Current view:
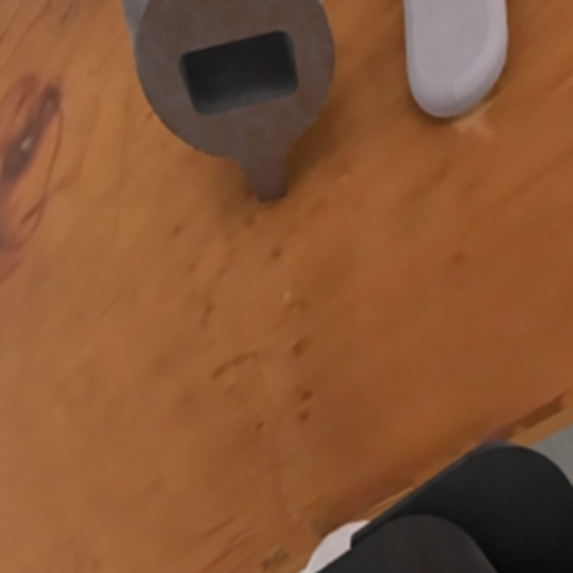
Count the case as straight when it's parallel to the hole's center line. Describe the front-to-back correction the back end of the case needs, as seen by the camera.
Leaning away from the camera
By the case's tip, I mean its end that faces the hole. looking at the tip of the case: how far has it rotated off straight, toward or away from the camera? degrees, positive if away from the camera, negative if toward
+15°
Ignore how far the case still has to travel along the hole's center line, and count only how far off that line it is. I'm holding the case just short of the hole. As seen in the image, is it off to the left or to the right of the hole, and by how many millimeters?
To the left, 7.7 mm
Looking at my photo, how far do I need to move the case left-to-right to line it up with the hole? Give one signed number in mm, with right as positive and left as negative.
+7.7 mm
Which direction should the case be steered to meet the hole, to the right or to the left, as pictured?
It should be steered to the right.
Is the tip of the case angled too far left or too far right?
Too far left
